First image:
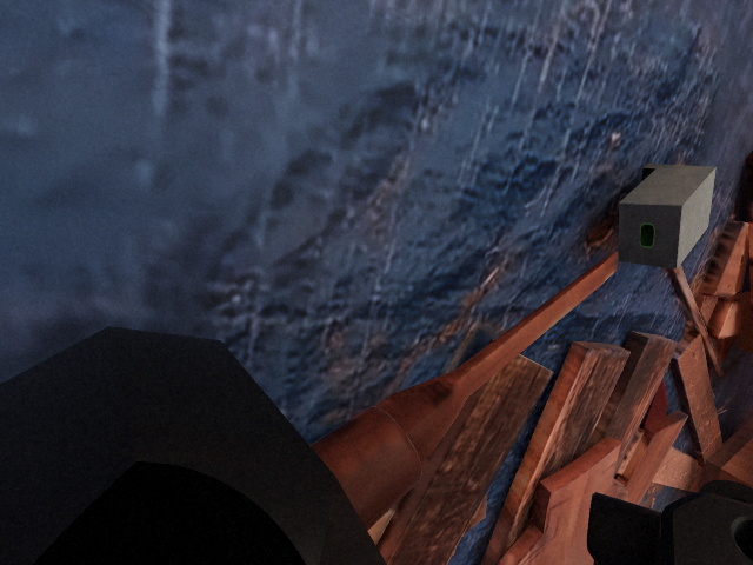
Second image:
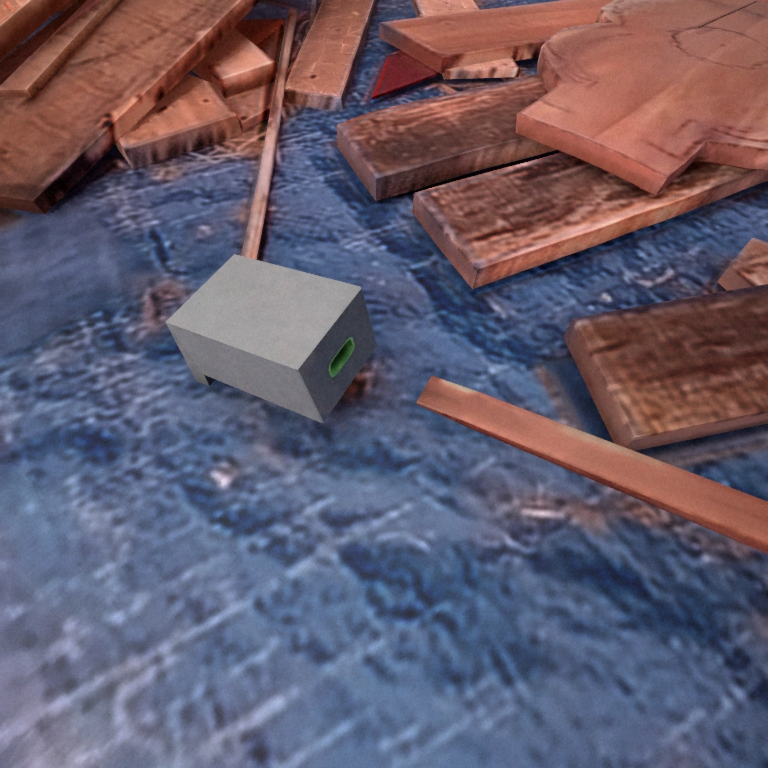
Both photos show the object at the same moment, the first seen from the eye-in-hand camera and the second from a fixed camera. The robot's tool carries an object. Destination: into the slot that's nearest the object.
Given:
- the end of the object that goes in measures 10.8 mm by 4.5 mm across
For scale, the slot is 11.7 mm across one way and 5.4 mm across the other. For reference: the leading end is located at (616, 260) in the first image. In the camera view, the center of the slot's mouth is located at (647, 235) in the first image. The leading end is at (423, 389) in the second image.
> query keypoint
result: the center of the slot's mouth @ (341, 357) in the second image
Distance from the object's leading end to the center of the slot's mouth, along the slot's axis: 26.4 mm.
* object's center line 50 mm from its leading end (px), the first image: (547, 313)
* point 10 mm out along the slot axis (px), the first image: (639, 244)
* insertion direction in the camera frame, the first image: [0.73, -0.49, 0.48]
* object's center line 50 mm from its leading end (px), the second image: (605, 464)
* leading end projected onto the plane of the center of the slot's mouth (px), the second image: (345, 362)
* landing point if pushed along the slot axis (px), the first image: (638, 236)

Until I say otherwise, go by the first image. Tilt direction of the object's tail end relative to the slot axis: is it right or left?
left

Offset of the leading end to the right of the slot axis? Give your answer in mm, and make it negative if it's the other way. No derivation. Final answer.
-2.6

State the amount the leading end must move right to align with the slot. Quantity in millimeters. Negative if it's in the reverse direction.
2.6

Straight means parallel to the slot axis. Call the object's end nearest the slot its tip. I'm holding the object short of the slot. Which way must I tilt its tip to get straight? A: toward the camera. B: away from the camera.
B

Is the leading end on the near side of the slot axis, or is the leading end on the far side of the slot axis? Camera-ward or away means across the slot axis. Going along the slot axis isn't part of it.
far side

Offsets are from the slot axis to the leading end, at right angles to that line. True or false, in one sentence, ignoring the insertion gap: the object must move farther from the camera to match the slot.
False, it must not move farther from the camera.

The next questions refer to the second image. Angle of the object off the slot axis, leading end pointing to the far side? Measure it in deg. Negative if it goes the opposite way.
-7.4

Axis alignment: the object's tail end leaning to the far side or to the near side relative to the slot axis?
far side
